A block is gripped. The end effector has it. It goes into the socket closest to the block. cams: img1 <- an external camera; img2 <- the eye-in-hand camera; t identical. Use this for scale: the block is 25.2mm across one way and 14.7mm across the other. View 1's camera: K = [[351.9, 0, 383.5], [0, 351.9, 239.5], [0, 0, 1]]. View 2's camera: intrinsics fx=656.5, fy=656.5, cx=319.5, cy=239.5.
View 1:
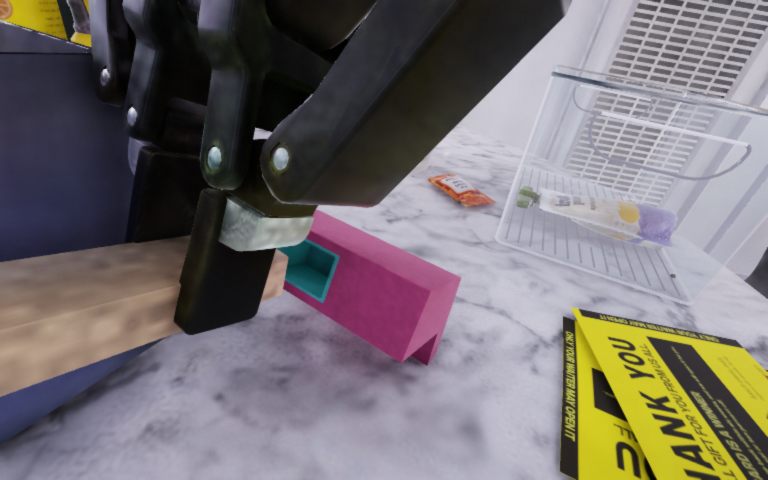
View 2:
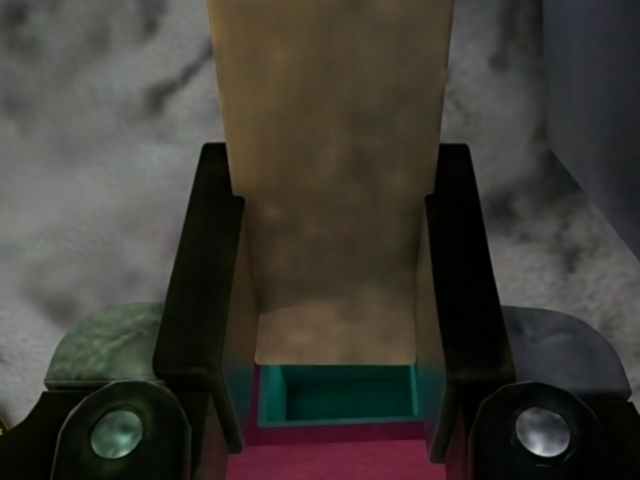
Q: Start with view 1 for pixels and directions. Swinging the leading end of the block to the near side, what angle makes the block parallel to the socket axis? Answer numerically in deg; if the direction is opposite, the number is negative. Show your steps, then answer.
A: If it were straight, the block would be seen about 45° from end-on
It's seen about 55° from end-on
Its tail end leans 55 - 45 = 10° to the far side, so its leading end points to the near side
So: -10
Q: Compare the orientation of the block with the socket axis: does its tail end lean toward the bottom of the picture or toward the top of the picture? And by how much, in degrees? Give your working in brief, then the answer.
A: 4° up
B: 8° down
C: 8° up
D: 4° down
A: Leading end at x=261, y=259
50 mm back along its center line: x=76, y=305
If it were straight, that would be at x=87, y=273
The difference has a component of 31.0 px toward the bottom of the picture
At about 4.52 px/mm, that's 31.0 / 4.52 = 6.9 mm
Its tail end leans asin(6.9 / 50) = 8° that way, so its leading end points toward the top of the picture
So: B
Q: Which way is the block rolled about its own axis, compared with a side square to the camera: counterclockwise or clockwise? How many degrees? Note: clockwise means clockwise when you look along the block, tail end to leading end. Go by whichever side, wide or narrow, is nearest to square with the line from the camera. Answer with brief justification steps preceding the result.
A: Across its leading end, its midline runs from x=259, y=277 to x=264, y=240
Square to the camera, that would run from x=267, y=280 to x=256, y=238
So it's rolled about 35° clockwise
So: clockwise, 35°
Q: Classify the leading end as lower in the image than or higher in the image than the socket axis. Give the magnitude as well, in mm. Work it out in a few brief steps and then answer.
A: Leading end at x=261, y=259, socket at x=300, y=262
Gap along the axis ≈ 20.7 mm
Pushed straight in, it lands at x=301, y=256
Its miss has a component of 6.3 px toward the top of the picture
Scale that way ≈ 2.53 px/mm
Offset = 6.3 / 2.53 = 2.5 mm
So: higher, 2.5 mm
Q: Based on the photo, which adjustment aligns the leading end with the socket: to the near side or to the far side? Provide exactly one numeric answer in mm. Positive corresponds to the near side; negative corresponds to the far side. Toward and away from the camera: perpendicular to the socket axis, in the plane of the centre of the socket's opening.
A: -0.6
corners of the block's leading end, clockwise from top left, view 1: x=242, y=225, x=289, y=256, x=282, y=295, x=237, y=262
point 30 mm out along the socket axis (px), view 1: x=239, y=269
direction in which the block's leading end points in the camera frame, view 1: [0.56, -0.16, 0.81]
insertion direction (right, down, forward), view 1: [0.44, -0.01, 0.90]
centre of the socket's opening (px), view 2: x=341, y=374
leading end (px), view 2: x=335, y=331
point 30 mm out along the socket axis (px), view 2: x=325, y=288
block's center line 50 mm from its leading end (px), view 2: x=331, y=44
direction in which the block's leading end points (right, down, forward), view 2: [0.02, 0.76, 0.65]
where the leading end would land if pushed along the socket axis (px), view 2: x=344, y=386
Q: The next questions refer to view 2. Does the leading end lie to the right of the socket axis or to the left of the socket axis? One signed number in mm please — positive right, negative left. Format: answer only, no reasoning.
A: 0.3
